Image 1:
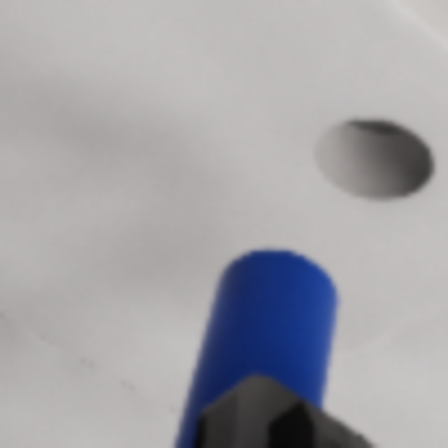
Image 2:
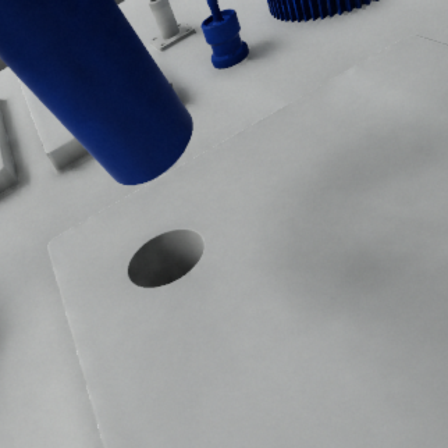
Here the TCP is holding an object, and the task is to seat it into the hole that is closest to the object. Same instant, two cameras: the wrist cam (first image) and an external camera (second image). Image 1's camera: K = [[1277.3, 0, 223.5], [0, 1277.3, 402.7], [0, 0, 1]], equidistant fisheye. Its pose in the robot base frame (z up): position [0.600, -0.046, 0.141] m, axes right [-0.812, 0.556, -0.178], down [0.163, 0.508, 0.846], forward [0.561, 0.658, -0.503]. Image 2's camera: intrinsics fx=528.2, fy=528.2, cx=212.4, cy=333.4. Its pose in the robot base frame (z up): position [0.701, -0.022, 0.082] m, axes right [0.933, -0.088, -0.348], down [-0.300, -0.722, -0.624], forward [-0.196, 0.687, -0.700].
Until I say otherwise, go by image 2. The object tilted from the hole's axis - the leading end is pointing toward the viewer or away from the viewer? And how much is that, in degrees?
9° away

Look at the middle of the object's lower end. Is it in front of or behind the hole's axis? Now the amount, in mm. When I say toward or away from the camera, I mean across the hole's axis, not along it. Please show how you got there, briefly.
Image 2: leading end at [151, 146], hole at [165, 256]
Image 1: leading end at [277, 296], hole at [373, 161]
Let g be the gap along the axis, d the offset away from image 2's camera, and s the offset to the right in image 2
s ≈ 7.1 mm
In image 2 it looks 16.4 mm out along the axis: 0.82 g + 0.57 d - 0.02 s = 16.4
In image 1 it looks -9.7 mm across the axis (right is positive): 0.75 d - 0.66 s = -9.7
Solving: g = 24.8 mm, d = -6.7 mm
Answer: 6.7 mm in front
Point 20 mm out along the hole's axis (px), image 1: [356, 273]
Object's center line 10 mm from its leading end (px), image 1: [267, 346]
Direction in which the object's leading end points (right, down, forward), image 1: [0.16, -0.69, 0.70]
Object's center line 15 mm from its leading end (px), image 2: [92, 72]
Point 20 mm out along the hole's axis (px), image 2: [119, 175]
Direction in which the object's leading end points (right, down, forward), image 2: [0.46, 0.41, 0.79]
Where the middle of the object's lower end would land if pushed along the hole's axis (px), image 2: [205, 257]
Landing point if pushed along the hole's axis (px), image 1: [304, 156]

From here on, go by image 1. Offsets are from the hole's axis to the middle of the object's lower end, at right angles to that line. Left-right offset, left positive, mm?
9.6 mm

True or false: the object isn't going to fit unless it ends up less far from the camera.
True

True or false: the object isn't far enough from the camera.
False
